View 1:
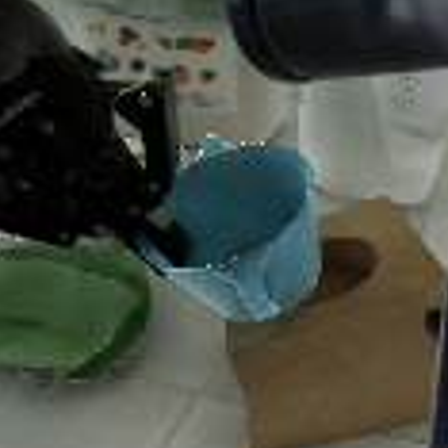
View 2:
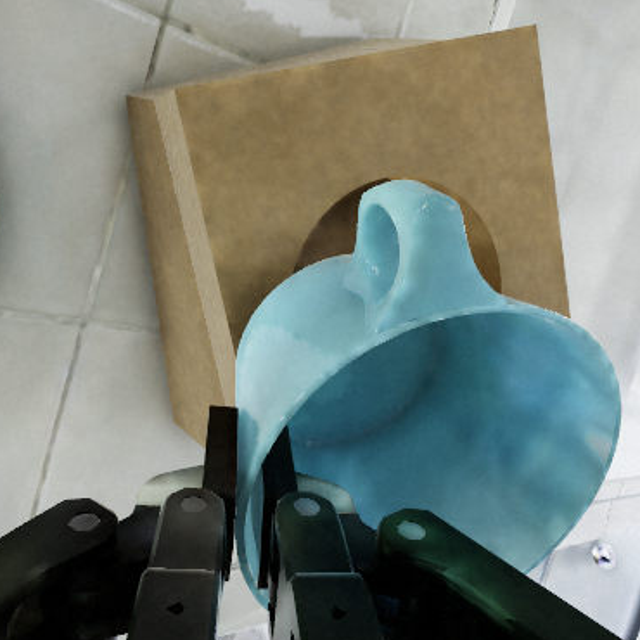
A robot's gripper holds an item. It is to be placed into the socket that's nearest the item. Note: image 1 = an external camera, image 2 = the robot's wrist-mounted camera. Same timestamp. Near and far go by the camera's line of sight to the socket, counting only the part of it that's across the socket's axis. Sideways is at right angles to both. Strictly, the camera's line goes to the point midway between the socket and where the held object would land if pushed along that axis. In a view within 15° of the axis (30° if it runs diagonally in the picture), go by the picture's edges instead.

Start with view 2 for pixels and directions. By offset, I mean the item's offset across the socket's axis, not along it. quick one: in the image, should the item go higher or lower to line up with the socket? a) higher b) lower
a

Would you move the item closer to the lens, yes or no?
No

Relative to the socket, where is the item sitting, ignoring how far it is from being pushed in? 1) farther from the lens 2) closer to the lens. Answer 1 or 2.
2

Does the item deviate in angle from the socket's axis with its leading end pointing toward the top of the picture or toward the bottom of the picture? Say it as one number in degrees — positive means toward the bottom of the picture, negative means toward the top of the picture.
-17

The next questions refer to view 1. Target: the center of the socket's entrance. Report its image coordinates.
(316, 269)

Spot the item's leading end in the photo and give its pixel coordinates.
(267, 277)

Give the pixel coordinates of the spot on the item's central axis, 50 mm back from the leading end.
(234, 220)

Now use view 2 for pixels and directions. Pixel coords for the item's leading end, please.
(340, 350)

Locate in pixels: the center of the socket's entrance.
(401, 299)

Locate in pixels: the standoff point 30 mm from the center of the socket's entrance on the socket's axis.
(453, 316)

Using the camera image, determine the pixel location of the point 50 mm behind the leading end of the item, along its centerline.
(413, 456)

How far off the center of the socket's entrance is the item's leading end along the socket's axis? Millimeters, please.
9.6 mm

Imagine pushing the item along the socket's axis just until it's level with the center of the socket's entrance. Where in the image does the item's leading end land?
(327, 343)

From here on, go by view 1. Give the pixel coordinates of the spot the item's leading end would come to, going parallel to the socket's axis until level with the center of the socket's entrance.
(272, 290)
